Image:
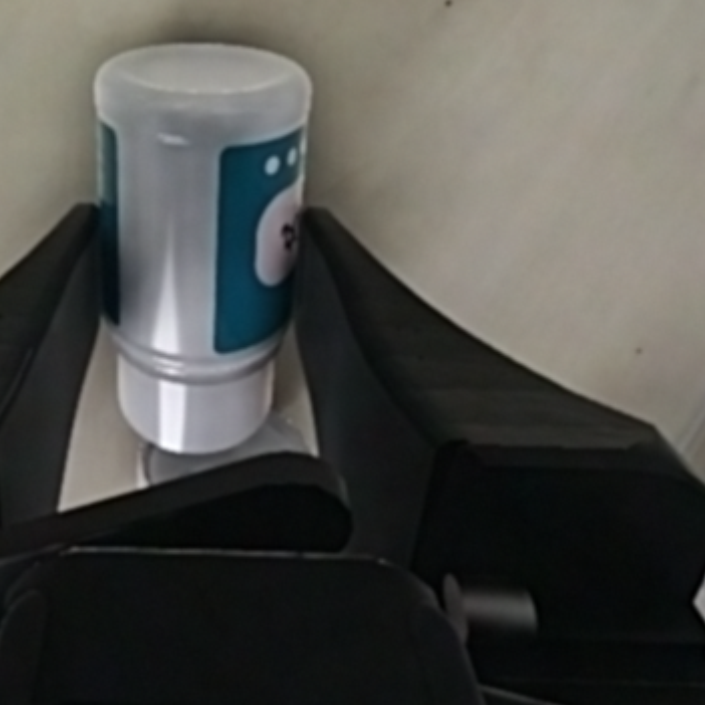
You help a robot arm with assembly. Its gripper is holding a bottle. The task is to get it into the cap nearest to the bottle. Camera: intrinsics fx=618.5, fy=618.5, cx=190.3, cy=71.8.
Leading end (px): (195, 387)
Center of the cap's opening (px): (226, 452)
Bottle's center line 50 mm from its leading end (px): (200, 162)
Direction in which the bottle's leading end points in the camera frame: [-0.02, 0.96, 0.27]
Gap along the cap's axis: 13.3 mm
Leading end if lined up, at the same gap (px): (228, 394)
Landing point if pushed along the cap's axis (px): (193, 445)
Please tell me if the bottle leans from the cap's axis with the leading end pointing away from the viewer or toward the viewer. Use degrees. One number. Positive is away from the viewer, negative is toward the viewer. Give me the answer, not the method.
7
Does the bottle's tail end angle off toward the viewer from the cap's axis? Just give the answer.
Yes
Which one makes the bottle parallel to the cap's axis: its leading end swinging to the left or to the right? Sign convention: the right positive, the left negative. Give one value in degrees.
0
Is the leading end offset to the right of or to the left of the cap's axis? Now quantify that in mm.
Left, 6.8 mm
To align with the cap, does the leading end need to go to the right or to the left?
Right
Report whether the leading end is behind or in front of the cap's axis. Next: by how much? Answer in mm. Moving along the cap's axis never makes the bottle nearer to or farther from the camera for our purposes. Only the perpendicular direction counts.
Behind, 1.4 mm
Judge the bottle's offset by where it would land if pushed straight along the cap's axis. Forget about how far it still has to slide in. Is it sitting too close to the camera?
No
